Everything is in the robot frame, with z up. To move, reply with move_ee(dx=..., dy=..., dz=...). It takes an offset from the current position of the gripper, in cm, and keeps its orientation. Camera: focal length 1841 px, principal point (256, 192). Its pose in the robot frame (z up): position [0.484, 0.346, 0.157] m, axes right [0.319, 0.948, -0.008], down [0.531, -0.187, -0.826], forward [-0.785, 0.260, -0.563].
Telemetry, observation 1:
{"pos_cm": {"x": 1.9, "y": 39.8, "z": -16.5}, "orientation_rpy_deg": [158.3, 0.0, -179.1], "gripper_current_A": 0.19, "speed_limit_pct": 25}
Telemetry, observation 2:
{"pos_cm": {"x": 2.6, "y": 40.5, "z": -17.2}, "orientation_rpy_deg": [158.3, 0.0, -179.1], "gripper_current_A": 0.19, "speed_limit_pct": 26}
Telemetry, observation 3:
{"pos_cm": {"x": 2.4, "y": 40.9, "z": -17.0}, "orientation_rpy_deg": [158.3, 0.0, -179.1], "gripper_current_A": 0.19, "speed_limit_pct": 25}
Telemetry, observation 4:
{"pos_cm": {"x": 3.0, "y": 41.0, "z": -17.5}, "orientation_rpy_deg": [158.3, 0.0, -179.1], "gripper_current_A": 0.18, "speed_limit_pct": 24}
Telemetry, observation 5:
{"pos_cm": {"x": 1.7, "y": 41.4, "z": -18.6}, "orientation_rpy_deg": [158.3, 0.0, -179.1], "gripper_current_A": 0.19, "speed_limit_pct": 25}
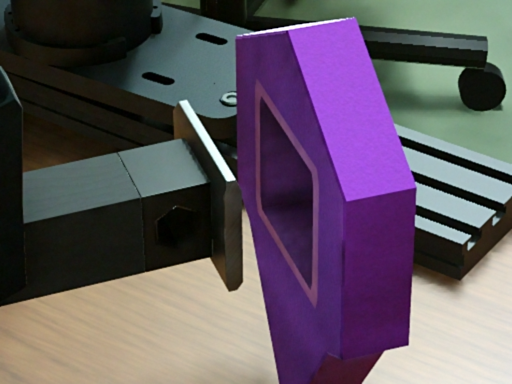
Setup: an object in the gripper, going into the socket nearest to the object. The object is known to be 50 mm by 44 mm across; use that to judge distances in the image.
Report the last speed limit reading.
25%
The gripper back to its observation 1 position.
move_ee(dx=0.2, dy=-1.6, dz=2.1)
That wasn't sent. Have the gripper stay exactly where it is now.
move_ee(dx=0.0, dy=0.0, dz=0.0)
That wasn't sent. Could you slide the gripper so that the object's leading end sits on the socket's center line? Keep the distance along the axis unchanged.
move_ee(dx=0.3, dy=0.0, dz=-0.3)
